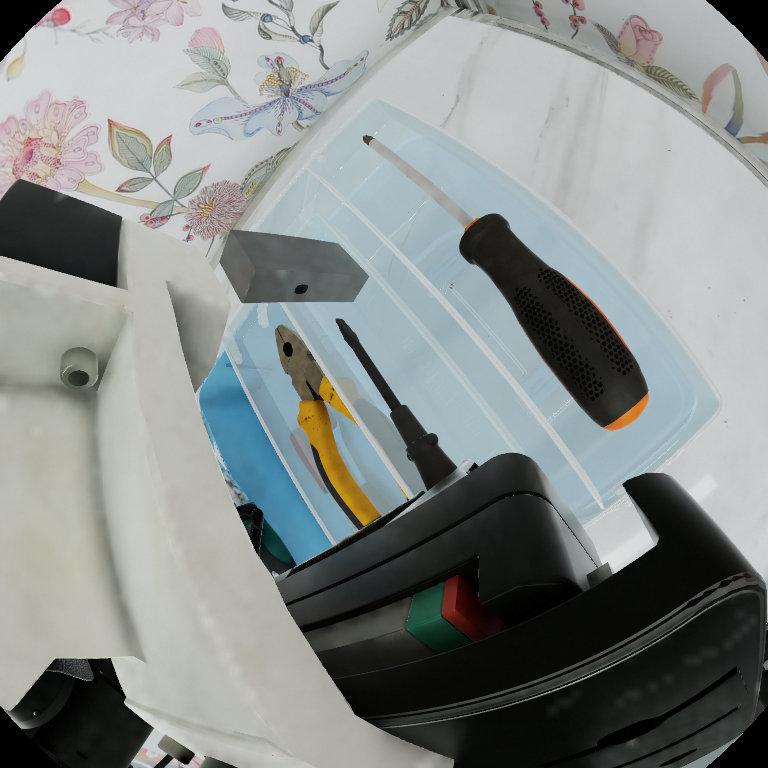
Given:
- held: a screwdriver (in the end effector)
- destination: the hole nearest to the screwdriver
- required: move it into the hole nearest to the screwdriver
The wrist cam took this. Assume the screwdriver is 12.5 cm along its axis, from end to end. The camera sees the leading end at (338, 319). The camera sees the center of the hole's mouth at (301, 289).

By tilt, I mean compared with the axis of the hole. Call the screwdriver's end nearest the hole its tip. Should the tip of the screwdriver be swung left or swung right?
It should be swung left.

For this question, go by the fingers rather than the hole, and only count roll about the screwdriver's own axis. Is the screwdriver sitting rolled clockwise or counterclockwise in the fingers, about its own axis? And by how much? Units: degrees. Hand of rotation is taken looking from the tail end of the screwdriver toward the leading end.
Unclear from this view: somewhere between 1.0° counterclockwise and 30.0° counterclockwise. A closer look or another angle would help.

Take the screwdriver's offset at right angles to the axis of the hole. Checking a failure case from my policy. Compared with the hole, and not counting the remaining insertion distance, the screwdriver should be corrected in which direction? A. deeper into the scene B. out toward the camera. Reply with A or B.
B

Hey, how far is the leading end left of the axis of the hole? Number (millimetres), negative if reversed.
-5.1

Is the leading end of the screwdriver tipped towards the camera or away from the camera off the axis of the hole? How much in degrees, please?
Away, 2.7°

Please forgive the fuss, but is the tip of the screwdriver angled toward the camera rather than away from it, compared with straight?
No

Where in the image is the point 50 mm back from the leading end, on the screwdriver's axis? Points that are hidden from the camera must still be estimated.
(399, 412)

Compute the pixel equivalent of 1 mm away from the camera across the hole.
1.4

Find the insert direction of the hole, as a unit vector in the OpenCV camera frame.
[-0.58, -0.75, 0.32]

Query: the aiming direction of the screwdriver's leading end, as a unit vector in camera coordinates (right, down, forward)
[-0.51, -0.78, 0.37]

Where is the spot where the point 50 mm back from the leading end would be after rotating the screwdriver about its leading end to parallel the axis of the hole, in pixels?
(408, 408)

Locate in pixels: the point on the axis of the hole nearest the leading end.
(323, 318)

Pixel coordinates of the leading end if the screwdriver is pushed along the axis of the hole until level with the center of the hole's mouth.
(316, 290)

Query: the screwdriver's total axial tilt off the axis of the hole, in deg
4.8°
